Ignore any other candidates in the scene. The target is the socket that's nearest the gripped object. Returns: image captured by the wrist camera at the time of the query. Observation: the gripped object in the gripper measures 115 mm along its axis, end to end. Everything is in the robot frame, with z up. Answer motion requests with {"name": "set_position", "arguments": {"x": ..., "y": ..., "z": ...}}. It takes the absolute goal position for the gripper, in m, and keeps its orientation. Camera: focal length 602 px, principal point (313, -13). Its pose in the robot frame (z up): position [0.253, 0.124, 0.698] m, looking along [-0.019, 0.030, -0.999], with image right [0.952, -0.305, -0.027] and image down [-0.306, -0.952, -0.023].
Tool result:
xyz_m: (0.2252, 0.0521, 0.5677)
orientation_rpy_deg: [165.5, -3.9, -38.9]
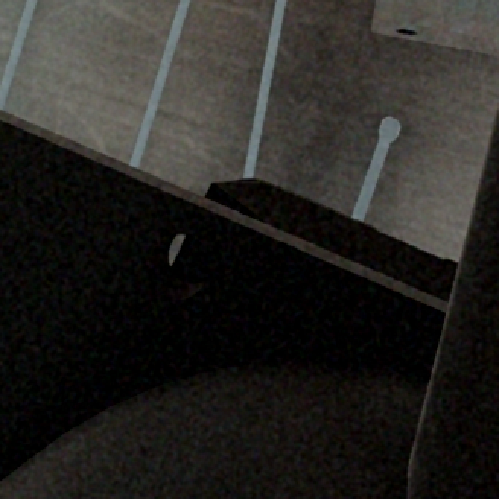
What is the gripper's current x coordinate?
0.2252 m
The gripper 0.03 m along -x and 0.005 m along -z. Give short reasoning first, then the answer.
Now at (0.2252, 0.0521, 0.5677)
Move by (-0.0300, 0.0000, -0.0050)
x: 0.2252 - 0.0300 = 0.1952
y: 0.0521 + 0.0000 = 0.0521
z: 0.5677 - 0.0050 = 0.5627
Answer: {"name": "set_position", "arguments": {"x": 0.1952, "y": 0.0521, "z": 0.5627}}
